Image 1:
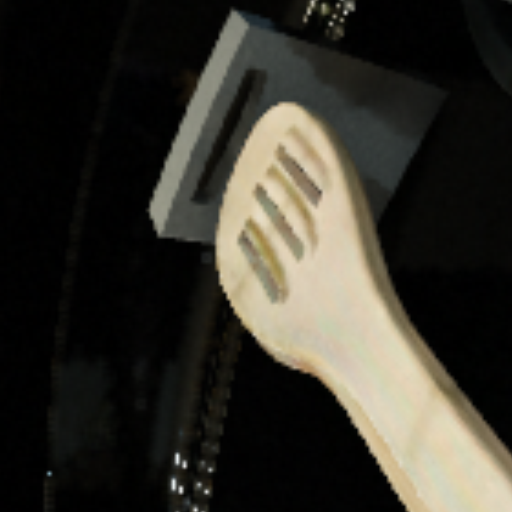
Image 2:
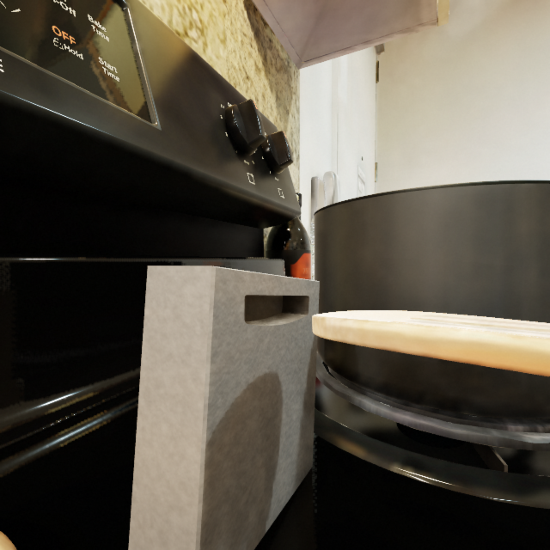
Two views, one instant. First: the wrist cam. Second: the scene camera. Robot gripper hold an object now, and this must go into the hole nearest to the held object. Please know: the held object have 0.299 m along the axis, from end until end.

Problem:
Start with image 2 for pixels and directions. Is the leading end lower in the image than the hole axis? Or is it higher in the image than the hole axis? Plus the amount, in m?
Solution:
Lower, 0.0028 m

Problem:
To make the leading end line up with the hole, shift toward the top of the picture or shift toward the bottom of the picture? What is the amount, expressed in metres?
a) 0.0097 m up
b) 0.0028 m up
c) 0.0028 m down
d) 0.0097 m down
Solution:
b

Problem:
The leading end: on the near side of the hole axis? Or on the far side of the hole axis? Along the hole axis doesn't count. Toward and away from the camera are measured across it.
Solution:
Near side
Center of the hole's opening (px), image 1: [230, 138]
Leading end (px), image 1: [244, 160]
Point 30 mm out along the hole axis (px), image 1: [253, 173]
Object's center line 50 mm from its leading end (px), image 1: [287, 229]
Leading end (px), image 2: [318, 322]
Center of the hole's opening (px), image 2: [283, 309]
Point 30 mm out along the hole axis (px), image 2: [377, 317]
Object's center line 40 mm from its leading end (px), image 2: [476, 334]
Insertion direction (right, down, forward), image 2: [-0.88, -0.02, 0.47]
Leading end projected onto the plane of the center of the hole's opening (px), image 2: [279, 318]
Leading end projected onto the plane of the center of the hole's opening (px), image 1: [235, 146]
